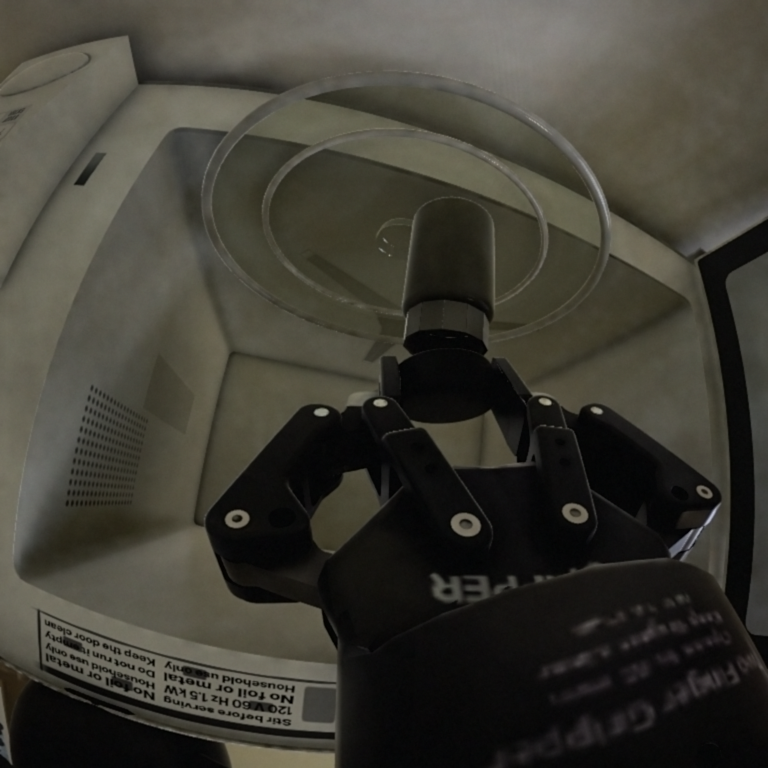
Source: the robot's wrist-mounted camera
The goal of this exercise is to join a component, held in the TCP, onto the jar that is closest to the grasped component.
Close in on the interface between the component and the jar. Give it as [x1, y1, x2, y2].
[400, 260, 580, 440]
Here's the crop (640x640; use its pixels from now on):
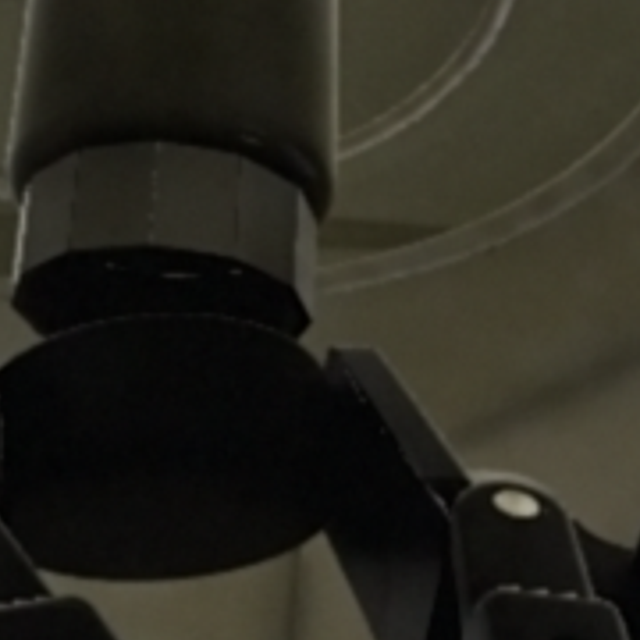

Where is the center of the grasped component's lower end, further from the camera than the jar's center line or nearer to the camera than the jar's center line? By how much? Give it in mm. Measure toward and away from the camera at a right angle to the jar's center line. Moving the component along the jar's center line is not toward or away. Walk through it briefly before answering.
Leading end at (153, 395), jar at (160, 313)
Gap along the axis ≈ 9.2 mm
Pushed straight on, it lands at (159, 326)
Its miss has a component of 12.9 px further from the camera
Scale that way ≈ 3.28 px/mm
Offset = 12.9 / 3.28 = 3.9 mm
Answer: Further, 3.9 mm

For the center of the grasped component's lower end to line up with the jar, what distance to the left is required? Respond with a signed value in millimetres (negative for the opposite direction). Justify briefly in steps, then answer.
Leading end at (153, 395), jar at (160, 313)
Gap along the axis ≈ 9.2 mm
Pushed straight on, it lands at (159, 326)
Its miss has a component of 0.2 px to the left
Scale that way ≈ 8.1 px/mm
Offset = 0.2 / 8.1 = 0.0 mm
Answer: 0.0

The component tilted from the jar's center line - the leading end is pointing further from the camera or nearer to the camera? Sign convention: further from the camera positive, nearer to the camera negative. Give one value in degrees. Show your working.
Leading end at (153, 395)
10 mm back along its center line: (159, 470)
If it were straight, that would be at (146, 473)
The difference has a component of 2.8 px nearer to the camera
At about 2.54 px/mm, that's 2.8 / 2.54 = 1.1 mm
Its back end leans asin(1.1 / 10) = 6° that way, so its leading end points further from the camera
Answer: 6

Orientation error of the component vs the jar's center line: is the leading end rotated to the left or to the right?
Left

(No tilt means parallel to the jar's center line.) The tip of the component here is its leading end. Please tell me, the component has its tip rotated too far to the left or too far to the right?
Too far to the left.

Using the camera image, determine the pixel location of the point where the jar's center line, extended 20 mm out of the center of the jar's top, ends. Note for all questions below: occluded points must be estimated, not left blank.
(146, 469)

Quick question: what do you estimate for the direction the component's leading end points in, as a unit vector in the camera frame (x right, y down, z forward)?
[0.00, -0.90, 0.43]

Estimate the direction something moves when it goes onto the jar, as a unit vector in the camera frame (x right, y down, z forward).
[0.13, -0.94, 0.31]

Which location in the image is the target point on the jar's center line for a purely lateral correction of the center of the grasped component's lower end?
(154, 383)

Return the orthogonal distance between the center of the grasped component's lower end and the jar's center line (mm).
3.9 mm
